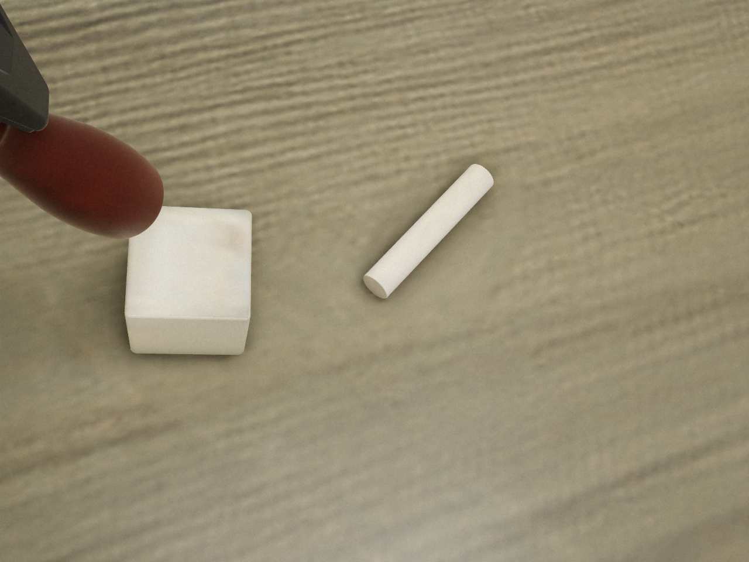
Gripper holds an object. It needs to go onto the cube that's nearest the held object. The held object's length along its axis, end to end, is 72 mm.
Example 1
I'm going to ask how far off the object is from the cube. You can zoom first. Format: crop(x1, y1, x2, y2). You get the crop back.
crop(0, 20, 400, 420)
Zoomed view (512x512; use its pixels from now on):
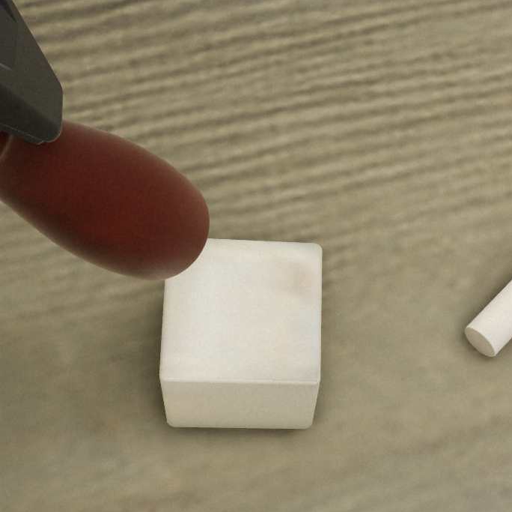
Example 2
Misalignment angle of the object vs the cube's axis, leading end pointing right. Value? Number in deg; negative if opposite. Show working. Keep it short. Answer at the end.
Leading end at (159, 227)
30 mm back along its center line: (64, 178)
If it were straight, that would be at (145, 132)
The difference has a component of 85.2 px left
At about 7.46 px/mm, that's 85.2 / 7.46 = 11.4 mm
Its rear end leans asin(11.4 / 30) = 22° that way, so its leading end points right
Final answer: +22
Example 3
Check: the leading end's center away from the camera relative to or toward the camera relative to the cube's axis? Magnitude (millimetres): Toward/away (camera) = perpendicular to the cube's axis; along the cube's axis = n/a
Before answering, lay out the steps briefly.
Leading end at (159, 227), cube at (242, 307)
Gap along the axis ≈ 38.2 mm
Pushed straight on, it lands at (173, 317)
Its miss has a component of 4.8 px toward the camera
Scale that way ≈ 4.95 px/mm
Offset = 4.8 / 4.95 = 1.0 mm
Final answer: Toward, 1.0 mm
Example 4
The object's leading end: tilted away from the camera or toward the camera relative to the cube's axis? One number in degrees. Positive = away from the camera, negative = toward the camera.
+10
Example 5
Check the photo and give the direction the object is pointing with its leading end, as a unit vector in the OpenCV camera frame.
[0.21, 0.15, 0.97]
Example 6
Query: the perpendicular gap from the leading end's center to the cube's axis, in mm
12.9 mm
